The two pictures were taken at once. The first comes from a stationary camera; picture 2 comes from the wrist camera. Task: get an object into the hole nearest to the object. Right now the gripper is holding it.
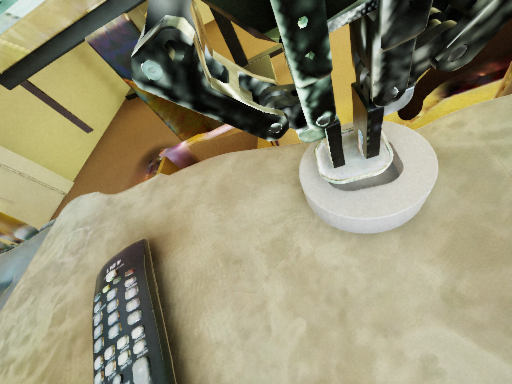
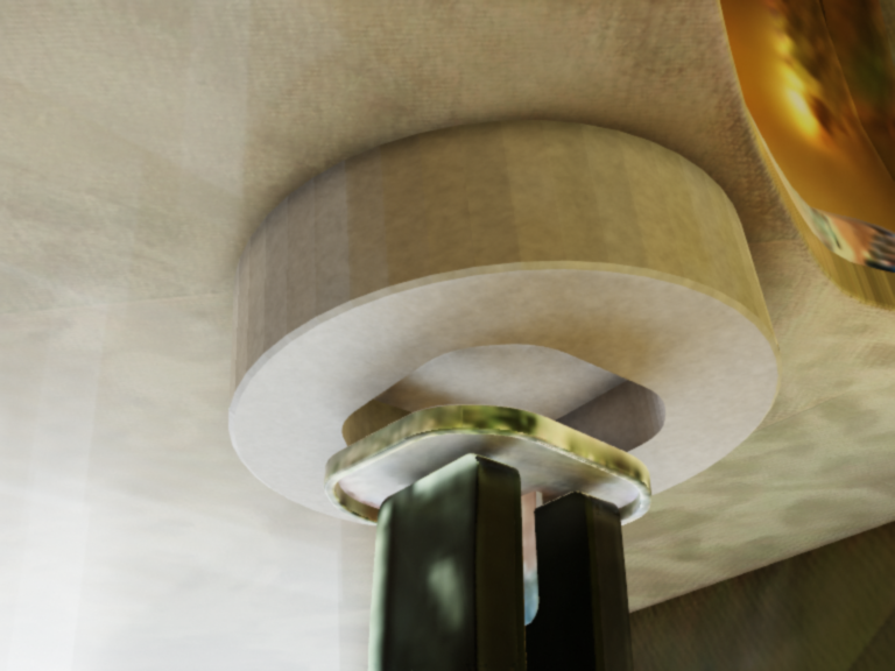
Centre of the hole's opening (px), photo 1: (359, 162)
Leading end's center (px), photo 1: (350, 155)
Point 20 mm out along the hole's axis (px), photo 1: (360, 140)
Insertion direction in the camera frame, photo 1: [0.37, 0.51, 0.78]
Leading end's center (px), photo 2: (488, 476)
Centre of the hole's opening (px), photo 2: (506, 428)
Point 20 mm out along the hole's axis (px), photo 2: (523, 563)
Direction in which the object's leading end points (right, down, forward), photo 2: [0.01, -0.85, 0.52]
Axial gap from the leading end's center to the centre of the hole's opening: 9 mm
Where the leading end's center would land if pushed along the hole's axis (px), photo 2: (482, 417)
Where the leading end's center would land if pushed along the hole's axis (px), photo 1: (350, 164)
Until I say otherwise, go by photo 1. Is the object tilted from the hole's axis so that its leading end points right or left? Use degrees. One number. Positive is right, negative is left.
2
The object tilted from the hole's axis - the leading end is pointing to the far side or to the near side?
Far side
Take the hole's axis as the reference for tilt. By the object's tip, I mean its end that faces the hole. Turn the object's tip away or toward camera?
toward
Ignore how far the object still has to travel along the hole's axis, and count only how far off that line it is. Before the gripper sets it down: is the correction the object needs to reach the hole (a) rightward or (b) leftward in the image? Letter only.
a
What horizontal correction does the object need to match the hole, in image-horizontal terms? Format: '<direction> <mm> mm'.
right 5 mm
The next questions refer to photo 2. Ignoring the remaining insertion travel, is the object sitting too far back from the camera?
No.
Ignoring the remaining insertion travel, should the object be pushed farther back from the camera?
Yes.
